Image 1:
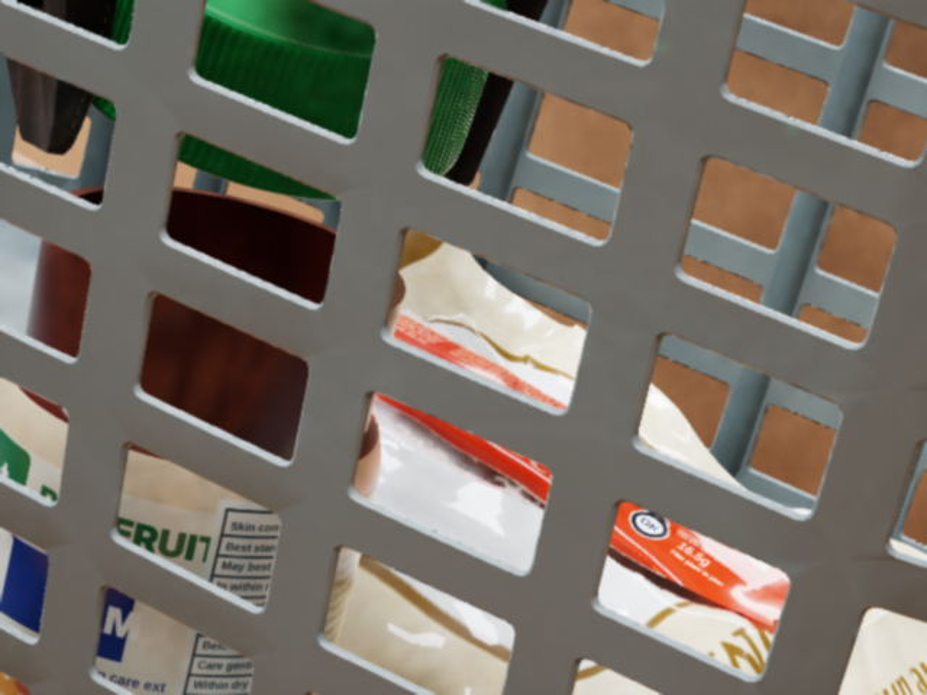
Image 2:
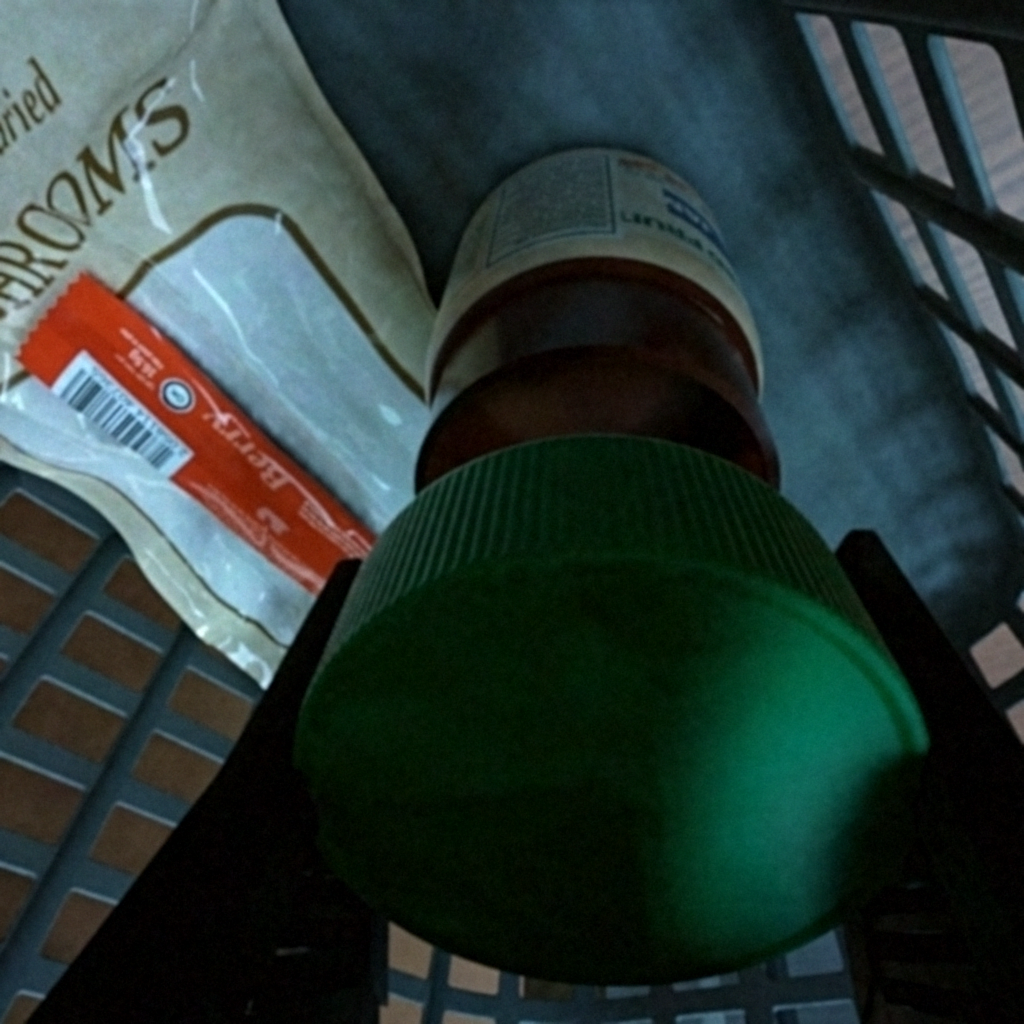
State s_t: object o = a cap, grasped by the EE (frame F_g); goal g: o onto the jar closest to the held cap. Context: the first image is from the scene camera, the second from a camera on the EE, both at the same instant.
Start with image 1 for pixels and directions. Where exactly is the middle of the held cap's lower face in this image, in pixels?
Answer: x=259, y=77
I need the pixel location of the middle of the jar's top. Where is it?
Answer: x=228, y=247
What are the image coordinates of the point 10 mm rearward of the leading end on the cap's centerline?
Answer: x=277, y=24
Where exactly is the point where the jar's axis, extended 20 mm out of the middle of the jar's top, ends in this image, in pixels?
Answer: x=254, y=130
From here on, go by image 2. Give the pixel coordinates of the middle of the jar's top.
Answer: x=591, y=506
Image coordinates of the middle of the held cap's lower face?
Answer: x=591, y=663
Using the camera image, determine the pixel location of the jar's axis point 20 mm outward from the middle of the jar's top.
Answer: x=594, y=601
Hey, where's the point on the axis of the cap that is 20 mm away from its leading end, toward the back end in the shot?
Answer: x=597, y=782
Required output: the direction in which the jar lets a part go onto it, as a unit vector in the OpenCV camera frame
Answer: [0.06, -0.68, 0.73]
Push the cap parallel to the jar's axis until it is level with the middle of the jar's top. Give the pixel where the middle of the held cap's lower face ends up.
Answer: x=588, y=524
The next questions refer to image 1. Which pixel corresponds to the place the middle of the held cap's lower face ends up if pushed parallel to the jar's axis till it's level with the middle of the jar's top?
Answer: x=223, y=238
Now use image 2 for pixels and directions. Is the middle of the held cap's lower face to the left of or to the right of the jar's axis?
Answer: left
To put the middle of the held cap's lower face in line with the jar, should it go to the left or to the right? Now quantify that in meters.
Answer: right, 0.0007 m
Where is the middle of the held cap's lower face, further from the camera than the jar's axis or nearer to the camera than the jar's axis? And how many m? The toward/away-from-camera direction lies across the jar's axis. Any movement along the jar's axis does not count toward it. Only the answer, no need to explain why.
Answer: further, 0.0041 m
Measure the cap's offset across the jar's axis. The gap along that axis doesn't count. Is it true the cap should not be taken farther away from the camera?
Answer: Yes
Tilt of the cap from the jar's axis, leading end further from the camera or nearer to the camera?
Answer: further
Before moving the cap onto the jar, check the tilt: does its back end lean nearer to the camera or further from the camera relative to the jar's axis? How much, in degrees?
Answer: nearer, 14 degrees
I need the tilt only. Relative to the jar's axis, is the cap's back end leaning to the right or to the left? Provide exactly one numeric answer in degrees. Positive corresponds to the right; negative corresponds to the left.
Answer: 1
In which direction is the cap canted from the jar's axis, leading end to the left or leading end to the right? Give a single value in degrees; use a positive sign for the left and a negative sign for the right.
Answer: 1
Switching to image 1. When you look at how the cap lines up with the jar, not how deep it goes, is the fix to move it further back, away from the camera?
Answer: No
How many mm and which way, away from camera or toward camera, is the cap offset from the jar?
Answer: 4.0 mm away from the camera.
